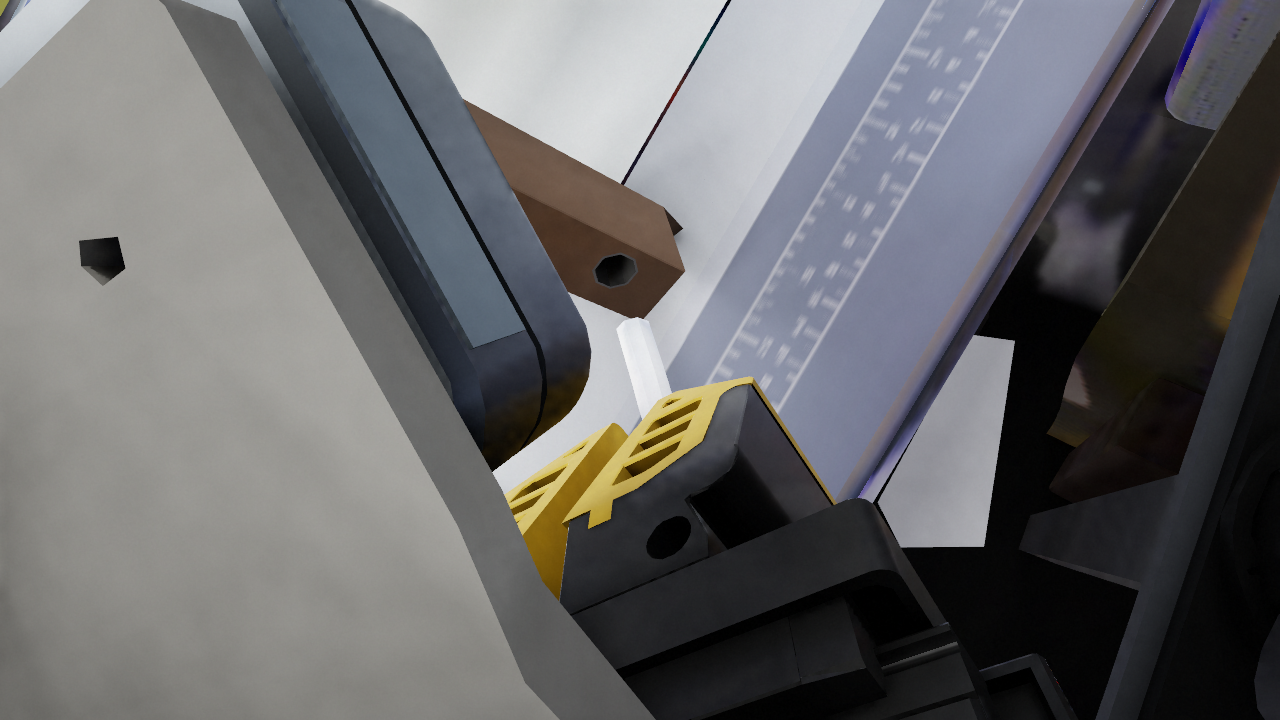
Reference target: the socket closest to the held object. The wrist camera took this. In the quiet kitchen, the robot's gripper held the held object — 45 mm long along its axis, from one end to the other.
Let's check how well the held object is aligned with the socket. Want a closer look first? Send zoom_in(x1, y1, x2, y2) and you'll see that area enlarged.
zoom_in(440, 130, 750, 440)
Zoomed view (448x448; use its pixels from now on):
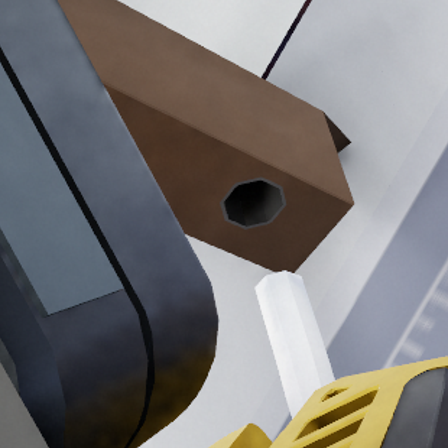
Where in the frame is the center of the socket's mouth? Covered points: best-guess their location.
[253, 203]
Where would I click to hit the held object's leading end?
[279, 287]
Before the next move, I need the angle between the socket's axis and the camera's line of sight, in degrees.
39
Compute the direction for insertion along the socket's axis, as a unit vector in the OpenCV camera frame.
[-0.17, -0.71, 0.68]
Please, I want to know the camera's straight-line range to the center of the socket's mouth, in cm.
19.5 cm
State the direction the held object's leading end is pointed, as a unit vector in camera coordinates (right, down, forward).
[-0.20, -0.78, 0.60]
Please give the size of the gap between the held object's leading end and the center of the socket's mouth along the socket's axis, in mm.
29.1
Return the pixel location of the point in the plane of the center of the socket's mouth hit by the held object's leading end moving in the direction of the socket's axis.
[254, 181]
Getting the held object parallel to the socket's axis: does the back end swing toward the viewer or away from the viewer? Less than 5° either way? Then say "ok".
toward
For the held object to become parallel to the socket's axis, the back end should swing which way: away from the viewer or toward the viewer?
toward
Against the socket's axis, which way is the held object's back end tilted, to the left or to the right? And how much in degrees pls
1° right
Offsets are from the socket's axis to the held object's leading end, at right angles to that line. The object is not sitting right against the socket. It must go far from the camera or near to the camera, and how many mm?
Far from the camera, by 5.2 mm.
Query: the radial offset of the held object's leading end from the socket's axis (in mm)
5.3
